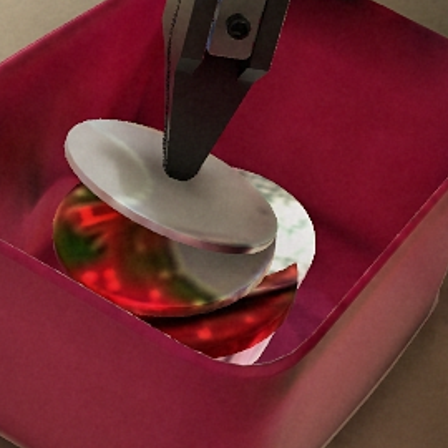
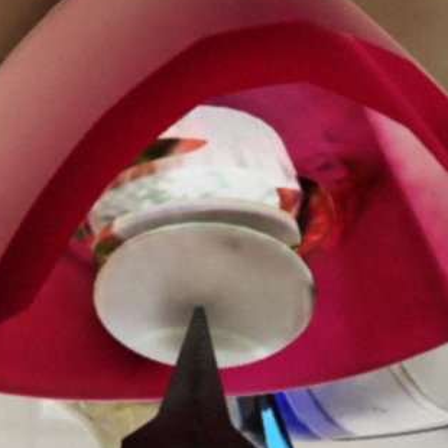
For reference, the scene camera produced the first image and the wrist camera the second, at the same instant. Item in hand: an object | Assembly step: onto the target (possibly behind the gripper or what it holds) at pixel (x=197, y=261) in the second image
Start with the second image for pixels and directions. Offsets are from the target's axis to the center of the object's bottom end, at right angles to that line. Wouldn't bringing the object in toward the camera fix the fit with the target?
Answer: No
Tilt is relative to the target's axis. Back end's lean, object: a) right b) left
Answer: b
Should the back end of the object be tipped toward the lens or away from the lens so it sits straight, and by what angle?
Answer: Away from the lens, 25°
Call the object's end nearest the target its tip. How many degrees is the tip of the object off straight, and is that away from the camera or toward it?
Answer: 25°, away from the camera
